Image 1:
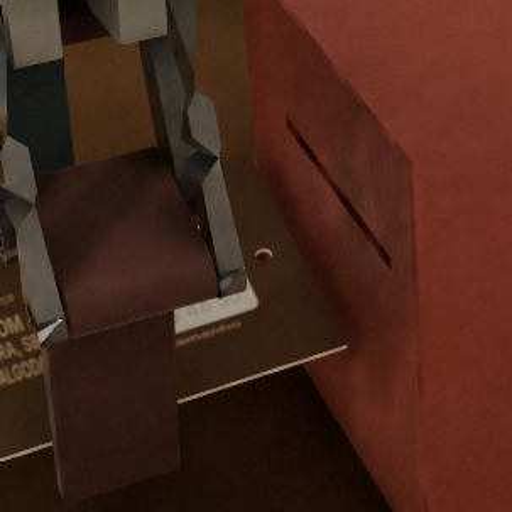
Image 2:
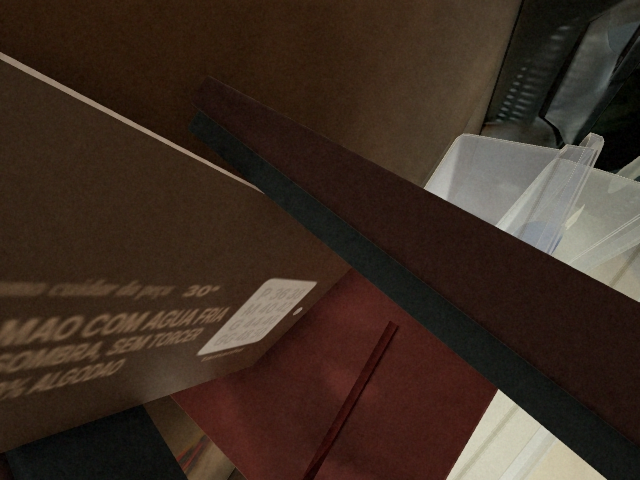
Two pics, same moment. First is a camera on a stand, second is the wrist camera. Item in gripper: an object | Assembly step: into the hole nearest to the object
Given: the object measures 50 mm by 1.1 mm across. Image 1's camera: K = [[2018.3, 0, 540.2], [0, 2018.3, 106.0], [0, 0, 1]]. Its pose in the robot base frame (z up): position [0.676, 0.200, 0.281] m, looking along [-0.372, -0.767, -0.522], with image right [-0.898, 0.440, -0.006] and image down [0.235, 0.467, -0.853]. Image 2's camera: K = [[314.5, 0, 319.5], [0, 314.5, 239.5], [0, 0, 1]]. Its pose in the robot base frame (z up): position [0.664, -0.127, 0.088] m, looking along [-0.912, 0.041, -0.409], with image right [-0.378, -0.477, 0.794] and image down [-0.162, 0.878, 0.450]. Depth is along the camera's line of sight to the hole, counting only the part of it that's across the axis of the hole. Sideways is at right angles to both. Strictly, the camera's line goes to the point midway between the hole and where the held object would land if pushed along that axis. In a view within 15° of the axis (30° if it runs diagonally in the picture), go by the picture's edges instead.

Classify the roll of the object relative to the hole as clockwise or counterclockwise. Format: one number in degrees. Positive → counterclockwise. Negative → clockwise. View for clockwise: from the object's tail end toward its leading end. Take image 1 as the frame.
-17
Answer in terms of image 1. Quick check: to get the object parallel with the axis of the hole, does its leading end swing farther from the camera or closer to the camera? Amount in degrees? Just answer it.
0°
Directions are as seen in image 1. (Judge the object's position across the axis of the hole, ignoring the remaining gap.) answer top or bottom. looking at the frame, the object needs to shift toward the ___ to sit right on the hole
top
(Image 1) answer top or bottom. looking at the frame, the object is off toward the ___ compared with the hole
bottom
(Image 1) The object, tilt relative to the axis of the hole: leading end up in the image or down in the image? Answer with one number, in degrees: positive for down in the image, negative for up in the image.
-2
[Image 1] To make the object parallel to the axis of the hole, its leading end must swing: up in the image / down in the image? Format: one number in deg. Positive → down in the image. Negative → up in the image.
2
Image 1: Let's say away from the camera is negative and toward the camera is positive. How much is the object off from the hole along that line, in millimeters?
-26.6 mm
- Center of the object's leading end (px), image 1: [295, 247]
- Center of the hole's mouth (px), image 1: [335, 189]
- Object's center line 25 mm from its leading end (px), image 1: [170, 285]
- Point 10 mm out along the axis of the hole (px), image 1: [283, 203]
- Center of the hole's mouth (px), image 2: [347, 407]
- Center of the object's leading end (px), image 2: [307, 308]
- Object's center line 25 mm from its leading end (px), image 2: [255, 313]
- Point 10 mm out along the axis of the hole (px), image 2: [335, 420]
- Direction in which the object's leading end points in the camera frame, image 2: [0.40, 0.15, 0.90]
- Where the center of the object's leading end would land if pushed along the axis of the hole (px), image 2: [311, 308]
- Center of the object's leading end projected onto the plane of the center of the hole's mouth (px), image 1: [311, 242]
